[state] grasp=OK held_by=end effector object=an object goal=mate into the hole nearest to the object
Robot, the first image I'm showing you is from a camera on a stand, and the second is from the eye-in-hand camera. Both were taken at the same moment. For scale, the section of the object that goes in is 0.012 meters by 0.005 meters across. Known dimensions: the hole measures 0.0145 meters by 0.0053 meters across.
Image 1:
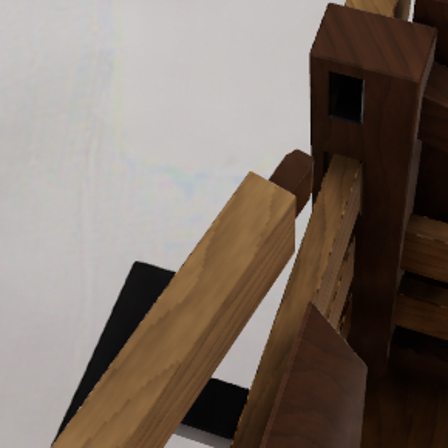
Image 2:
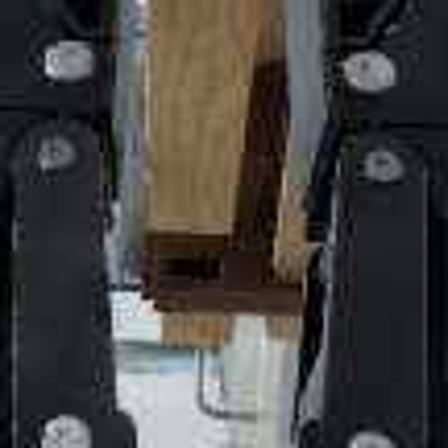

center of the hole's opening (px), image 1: [346, 99]
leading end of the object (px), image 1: [305, 166]
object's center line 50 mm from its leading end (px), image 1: [138, 407]
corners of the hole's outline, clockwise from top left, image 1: [331, 73], [362, 81], [360, 124], [330, 116]
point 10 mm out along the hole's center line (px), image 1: [330, 145]
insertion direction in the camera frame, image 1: [0.33, -0.81, 0.49]
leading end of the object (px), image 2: [189, 236]
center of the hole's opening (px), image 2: [195, 268]
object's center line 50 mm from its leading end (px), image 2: [195, 135]
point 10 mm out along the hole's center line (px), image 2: [196, 244]
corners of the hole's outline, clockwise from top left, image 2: [170, 259], [220, 260], [220, 276], [170, 275]
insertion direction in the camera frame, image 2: [-0.01, 0.82, 0.58]
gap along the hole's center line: 16 mm
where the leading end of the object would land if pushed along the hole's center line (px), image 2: [187, 274]
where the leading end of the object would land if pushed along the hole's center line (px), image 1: [333, 89]
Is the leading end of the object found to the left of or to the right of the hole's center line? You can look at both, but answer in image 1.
left
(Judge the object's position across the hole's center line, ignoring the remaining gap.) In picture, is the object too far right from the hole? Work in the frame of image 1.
No
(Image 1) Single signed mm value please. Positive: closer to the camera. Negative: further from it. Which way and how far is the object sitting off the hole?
2
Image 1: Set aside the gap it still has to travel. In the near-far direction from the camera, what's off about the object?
It's too near the camera.
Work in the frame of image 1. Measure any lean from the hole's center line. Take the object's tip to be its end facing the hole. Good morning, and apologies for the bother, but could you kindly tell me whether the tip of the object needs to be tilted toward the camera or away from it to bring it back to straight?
Away
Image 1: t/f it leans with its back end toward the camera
false
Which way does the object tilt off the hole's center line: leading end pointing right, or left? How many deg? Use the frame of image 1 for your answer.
right, 14°
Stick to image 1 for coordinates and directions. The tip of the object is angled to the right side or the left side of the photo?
It is angled to the right side.
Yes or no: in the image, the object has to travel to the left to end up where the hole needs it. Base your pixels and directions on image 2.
No
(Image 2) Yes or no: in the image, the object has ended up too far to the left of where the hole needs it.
Yes
